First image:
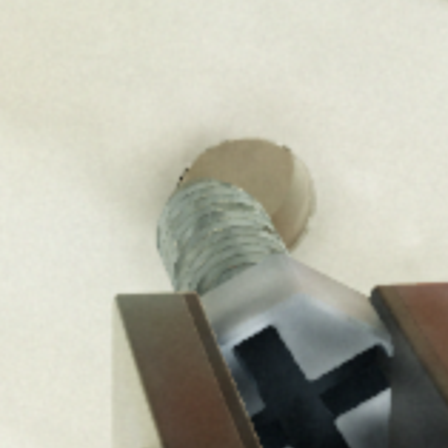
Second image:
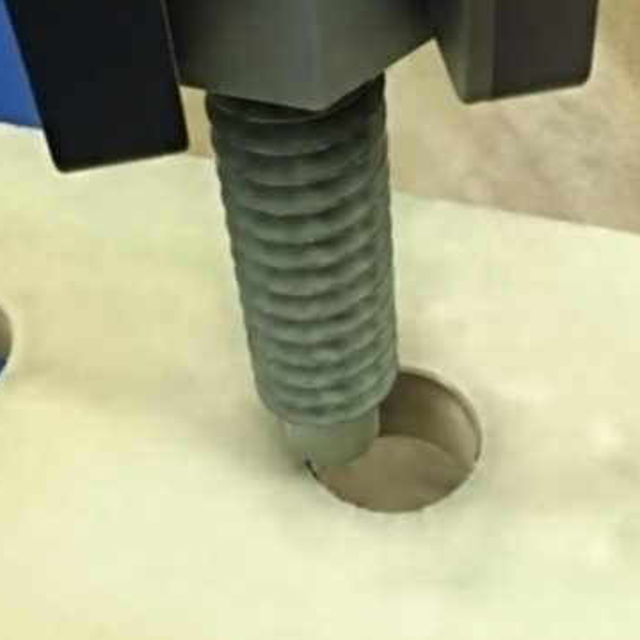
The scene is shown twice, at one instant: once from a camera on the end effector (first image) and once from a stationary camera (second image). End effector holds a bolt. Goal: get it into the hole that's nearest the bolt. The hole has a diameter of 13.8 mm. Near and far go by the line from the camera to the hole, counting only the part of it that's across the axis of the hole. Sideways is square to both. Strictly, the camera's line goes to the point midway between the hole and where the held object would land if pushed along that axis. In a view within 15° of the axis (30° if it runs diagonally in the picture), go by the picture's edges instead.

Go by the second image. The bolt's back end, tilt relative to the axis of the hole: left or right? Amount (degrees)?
left, 1°

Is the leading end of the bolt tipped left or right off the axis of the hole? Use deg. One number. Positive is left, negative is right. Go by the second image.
-1

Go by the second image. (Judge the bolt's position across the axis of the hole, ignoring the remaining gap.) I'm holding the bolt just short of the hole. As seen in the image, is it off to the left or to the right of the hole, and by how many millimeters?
To the left, 5 mm

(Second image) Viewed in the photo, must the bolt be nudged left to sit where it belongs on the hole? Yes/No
No

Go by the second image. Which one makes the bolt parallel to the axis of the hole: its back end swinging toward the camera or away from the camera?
toward

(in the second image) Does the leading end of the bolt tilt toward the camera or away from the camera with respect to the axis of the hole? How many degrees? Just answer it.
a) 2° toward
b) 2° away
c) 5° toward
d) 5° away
a

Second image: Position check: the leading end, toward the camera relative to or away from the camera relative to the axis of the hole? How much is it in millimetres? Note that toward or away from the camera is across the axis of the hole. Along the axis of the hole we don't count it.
0 mm

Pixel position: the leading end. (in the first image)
x=200, y=210

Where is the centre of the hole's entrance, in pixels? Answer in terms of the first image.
x=244, y=205

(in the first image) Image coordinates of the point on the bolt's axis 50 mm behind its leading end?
x=296, y=407

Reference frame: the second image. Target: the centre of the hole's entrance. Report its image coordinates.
x=391, y=436

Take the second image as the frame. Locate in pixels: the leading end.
x=333, y=432

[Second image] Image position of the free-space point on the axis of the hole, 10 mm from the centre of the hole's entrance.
x=389, y=362

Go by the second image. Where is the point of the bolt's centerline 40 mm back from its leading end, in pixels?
x=286, y=16

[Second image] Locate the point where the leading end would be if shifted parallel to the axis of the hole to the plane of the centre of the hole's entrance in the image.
x=334, y=444

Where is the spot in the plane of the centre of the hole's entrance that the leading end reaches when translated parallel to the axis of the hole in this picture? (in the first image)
x=197, y=204
